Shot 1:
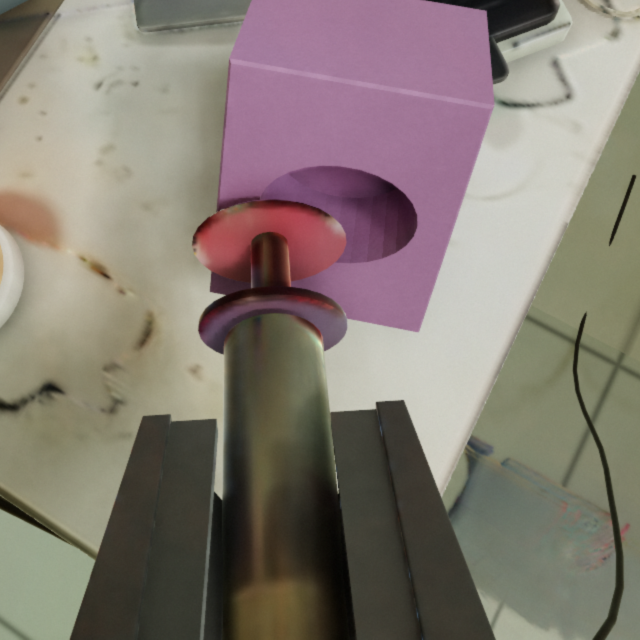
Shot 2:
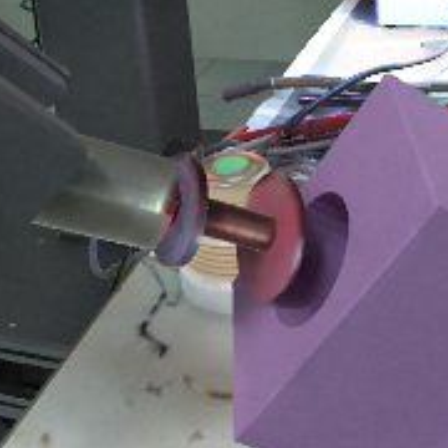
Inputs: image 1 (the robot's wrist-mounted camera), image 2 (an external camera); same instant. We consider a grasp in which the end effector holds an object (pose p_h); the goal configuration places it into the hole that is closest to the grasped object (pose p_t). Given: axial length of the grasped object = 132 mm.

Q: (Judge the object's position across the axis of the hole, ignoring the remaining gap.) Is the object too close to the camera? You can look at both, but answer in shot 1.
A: No.
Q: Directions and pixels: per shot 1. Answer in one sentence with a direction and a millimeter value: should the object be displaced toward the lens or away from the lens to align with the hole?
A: It should be displaced 7.2 mm toward the lens.
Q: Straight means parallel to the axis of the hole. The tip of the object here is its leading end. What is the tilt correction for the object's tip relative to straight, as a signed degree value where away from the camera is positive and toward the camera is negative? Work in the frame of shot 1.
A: +3°
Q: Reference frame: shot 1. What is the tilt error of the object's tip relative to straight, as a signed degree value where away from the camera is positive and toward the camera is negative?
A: -3°
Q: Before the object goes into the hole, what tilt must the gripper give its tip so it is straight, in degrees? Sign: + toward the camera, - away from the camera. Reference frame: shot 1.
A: -3°
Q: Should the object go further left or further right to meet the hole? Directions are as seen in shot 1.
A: right
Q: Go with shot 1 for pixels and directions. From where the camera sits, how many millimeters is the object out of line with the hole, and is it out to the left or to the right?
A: 13.8 mm, to the left
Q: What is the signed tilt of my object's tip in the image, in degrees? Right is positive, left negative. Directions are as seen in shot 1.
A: -12°
